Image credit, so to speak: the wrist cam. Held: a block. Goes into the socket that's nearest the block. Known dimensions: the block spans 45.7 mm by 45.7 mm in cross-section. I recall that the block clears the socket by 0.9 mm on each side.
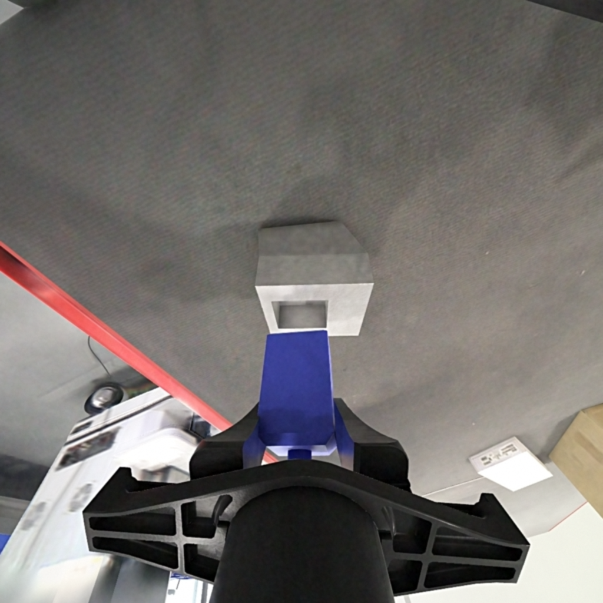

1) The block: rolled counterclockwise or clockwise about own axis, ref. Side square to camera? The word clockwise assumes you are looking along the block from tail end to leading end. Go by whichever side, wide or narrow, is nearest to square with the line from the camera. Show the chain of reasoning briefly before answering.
Across its leading end, its midline runs from (274,347) to (328,343)
Square to the camera, that would run from (273,345) to (328,345)
So it's rolled about 9° counterclockwise
=> Counterclockwise
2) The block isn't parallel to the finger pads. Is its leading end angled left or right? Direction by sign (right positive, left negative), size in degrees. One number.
0
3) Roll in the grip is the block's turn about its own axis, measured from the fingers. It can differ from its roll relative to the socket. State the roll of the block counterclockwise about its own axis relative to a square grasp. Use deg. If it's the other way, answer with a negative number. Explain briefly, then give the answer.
Across its leading end, its midline runs from (274,347) to (328,343)
Square in the fingers, that would run from (273,345) to (328,345)
So it's rolled about 7° counterclockwise
=> 7
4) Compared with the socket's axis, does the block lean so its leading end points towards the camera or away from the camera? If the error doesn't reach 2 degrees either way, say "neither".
Away
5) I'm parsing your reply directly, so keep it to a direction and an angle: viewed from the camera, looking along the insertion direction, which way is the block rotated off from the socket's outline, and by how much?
counterclockwise 6°
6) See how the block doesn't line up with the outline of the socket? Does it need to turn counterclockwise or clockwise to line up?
clockwise
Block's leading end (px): (301,345)
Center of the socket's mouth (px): (301,315)
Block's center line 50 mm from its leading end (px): (300,409)
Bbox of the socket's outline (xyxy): [270, 300, 328, 328]
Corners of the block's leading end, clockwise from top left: (267,332), (326,328), (330,356), (280,359)
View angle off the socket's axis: 58 degrees
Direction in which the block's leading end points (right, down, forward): [0.01, -0.77, 0.64]
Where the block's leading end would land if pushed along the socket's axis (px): (301,312)
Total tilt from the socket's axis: 5 degrees
